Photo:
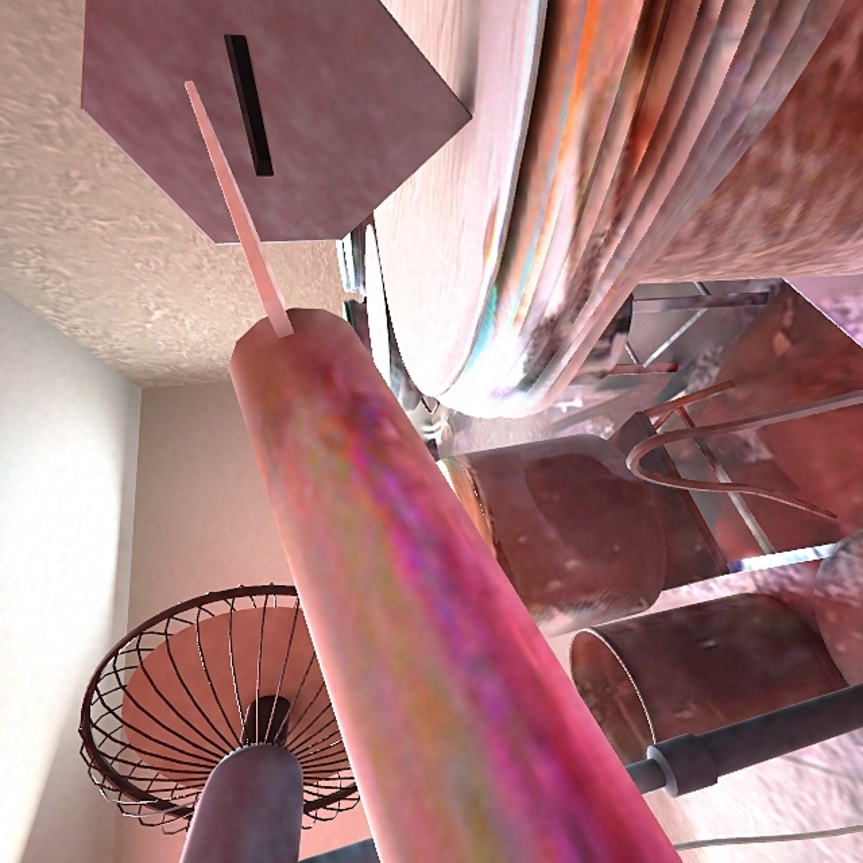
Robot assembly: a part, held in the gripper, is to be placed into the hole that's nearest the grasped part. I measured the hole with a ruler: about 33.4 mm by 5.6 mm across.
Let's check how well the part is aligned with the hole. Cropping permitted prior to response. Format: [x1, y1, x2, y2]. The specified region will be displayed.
[0, 0, 480, 480]
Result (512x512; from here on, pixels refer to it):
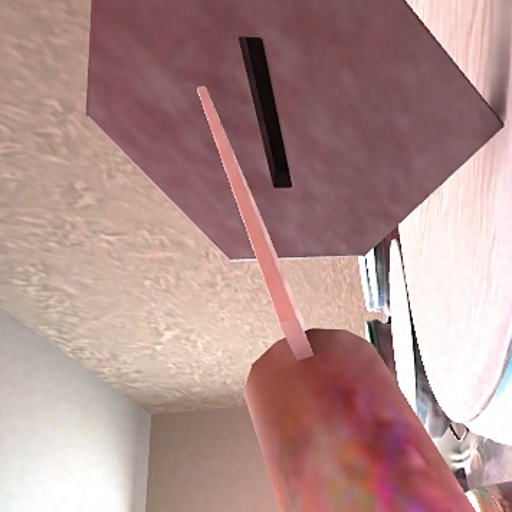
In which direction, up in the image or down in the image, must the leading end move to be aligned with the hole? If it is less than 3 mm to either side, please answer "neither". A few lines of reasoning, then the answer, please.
Leading end at (233, 162), hole at (268, 120)
Gap along the axis ≈ 19.7 mm
Pushed straight in, it lands at (240, 139)
Its miss has a component of 18.0 px down in the image
Scale that way ≈ 4.57 px/mm
Offset = 18.0 / 4.57 = 3.9 mm
So: Up
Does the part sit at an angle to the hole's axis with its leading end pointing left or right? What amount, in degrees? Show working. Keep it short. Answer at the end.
Leading end at (233, 162)
50 mm back along its center line: (274, 254)
If it were straight, that would be at (204, 250)
The difference has a component of 64.4 px right
At about 5.62 px/mm, that's 64.4 / 5.62 = 11.5 mm
Its tail end leans asin(11.5 / 50) = 13° that way, so its leading end points left
So: Left, 13°
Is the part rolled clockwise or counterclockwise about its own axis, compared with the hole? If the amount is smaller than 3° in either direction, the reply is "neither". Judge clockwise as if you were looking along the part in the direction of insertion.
Counterclockwise
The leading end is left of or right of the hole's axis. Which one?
Left
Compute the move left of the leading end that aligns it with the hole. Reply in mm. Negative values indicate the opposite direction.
-8.8
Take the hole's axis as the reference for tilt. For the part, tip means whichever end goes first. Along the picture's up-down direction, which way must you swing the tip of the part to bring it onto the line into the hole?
Downward
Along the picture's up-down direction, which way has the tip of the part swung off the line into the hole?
Upward
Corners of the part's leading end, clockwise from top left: (196, 87), (205, 85), (263, 221), (256, 223)
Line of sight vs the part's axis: 17°
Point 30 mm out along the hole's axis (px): (261, 153)
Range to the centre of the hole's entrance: 16.2 cm
